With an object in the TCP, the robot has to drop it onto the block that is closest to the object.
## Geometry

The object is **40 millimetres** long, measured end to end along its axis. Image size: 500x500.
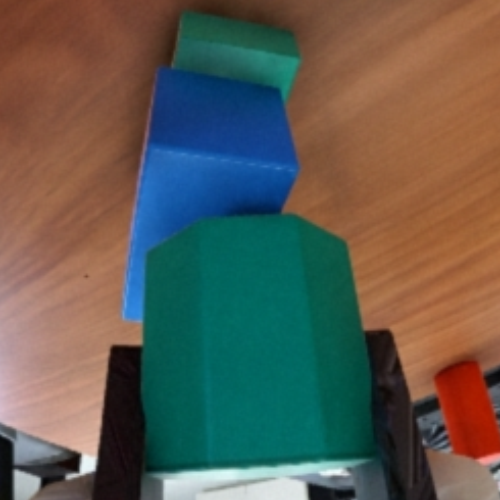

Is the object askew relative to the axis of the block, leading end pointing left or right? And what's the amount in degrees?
0°

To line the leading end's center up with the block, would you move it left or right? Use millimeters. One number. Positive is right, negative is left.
-10.4

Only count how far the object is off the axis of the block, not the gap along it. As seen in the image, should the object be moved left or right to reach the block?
Left

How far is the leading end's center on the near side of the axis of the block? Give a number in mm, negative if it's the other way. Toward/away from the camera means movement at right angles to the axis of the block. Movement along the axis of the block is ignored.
8.6

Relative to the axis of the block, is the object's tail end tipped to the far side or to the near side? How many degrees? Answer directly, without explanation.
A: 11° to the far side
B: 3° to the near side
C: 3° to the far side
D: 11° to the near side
A
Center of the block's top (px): [195, 259]
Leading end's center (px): [246, 264]
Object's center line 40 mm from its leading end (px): [261, 473]
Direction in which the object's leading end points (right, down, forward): [-0.06, -0.78, 0.62]
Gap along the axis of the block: 8.7 mm
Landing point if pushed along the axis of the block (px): [243, 231]
